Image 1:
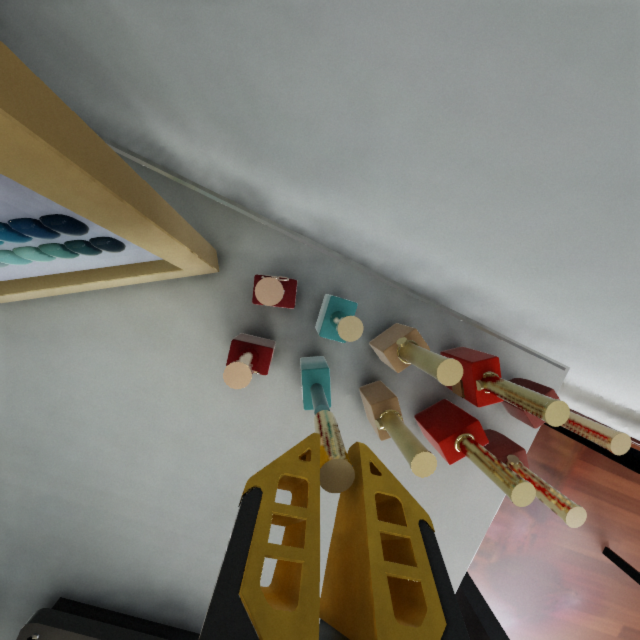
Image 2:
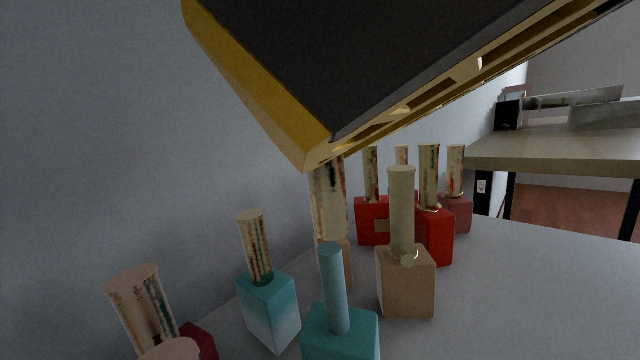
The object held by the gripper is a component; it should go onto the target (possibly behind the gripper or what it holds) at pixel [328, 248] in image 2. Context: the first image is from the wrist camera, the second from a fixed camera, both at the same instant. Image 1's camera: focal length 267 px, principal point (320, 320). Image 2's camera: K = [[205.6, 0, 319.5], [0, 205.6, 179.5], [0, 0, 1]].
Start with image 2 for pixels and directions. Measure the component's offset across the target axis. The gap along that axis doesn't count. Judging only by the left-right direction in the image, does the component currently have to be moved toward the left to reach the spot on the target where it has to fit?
Yes
